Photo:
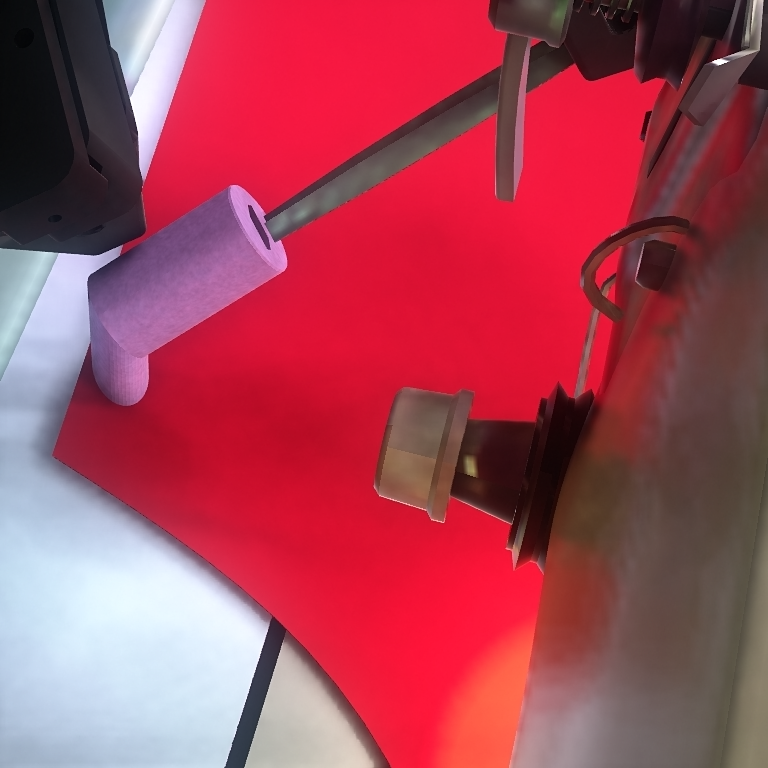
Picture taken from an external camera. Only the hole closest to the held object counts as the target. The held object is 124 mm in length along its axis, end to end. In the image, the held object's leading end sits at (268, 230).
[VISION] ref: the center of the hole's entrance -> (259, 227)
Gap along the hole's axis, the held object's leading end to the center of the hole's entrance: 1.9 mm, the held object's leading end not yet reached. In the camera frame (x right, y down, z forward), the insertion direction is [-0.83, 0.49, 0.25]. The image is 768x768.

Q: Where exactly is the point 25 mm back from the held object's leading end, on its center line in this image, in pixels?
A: (361, 173)
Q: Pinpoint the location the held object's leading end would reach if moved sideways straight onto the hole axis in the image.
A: (266, 222)
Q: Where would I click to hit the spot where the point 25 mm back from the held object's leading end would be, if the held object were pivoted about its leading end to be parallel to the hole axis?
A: (359, 173)
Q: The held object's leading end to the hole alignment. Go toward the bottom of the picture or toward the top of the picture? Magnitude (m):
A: 0.0017 m up
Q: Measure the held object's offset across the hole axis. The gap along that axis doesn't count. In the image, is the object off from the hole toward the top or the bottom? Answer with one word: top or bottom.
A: bottom
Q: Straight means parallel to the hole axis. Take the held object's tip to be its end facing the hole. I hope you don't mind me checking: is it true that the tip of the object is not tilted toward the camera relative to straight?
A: No
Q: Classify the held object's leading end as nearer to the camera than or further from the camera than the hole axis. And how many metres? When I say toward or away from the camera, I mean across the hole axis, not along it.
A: 0.0018 m nearer
